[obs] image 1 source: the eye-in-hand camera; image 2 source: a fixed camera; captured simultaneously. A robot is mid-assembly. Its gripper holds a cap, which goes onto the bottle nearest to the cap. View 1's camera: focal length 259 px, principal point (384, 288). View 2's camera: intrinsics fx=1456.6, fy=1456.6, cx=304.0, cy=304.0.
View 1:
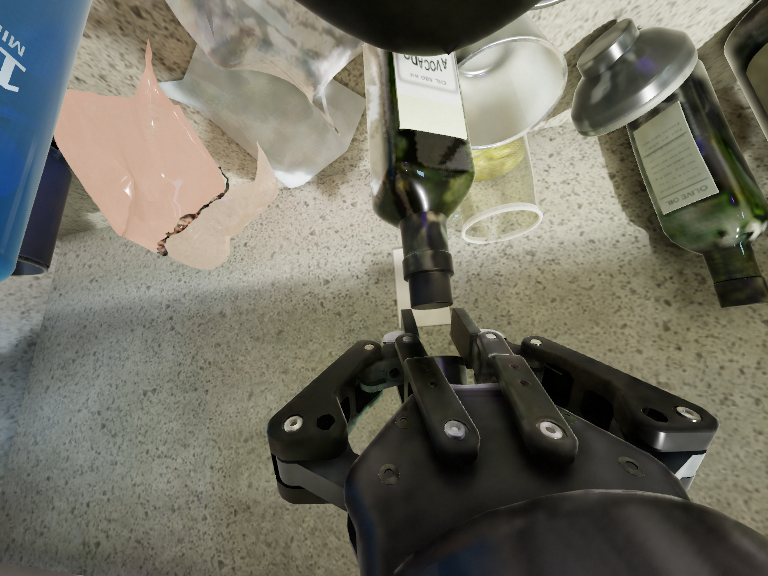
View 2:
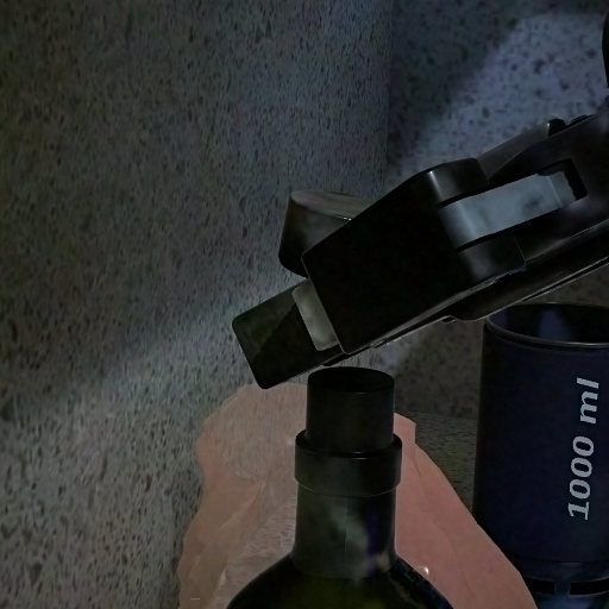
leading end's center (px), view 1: (437, 359)
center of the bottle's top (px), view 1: (431, 306)
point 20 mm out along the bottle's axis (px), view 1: (435, 341)
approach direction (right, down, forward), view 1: [-0.07, -0.97, 0.24]
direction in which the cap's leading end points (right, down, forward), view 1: [-0.02, -0.92, 0.39]
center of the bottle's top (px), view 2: (351, 378)
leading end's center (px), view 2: (330, 270)
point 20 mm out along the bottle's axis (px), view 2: (354, 308)
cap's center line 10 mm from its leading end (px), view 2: (337, 236)
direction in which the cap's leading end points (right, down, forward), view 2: [-0.19, 0.94, 0.28]
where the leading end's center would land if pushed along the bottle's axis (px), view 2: (326, 375)
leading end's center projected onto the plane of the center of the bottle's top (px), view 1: (432, 308)
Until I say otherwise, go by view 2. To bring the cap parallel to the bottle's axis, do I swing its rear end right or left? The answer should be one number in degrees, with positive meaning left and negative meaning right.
9
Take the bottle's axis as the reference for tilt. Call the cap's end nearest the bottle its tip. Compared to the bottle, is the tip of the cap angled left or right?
Left.
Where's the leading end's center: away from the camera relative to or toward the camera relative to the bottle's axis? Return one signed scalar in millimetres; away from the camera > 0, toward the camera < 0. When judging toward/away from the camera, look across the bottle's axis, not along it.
2.3
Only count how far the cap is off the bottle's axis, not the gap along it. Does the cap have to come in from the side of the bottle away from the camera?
Yes
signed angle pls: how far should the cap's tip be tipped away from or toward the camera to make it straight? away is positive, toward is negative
-2°
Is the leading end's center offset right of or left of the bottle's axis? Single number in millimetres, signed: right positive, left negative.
-7.0
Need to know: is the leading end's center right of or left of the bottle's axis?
left
